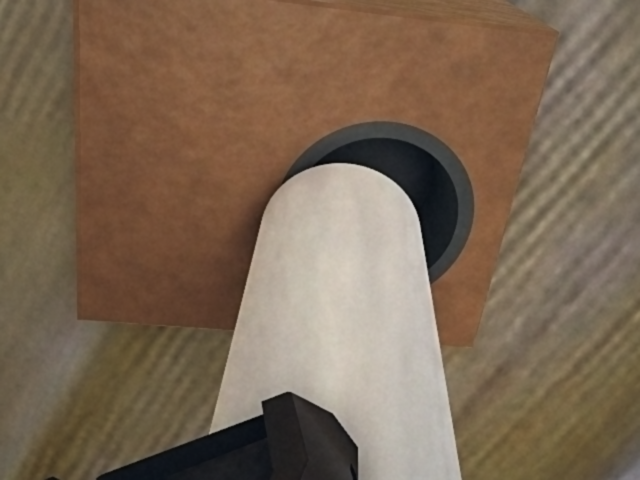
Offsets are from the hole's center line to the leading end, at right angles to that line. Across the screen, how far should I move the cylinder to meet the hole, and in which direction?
7.1 mm to the right
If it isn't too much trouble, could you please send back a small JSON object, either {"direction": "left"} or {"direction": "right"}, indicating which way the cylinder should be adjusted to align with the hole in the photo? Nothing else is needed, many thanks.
{"direction": "right"}
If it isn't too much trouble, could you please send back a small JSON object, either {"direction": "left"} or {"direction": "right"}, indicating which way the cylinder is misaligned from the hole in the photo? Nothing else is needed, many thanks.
{"direction": "left"}
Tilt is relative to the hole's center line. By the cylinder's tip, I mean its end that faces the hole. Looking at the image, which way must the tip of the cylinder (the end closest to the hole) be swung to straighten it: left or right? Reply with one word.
left
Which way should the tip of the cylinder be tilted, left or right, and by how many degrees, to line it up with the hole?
Left, 7 degrees
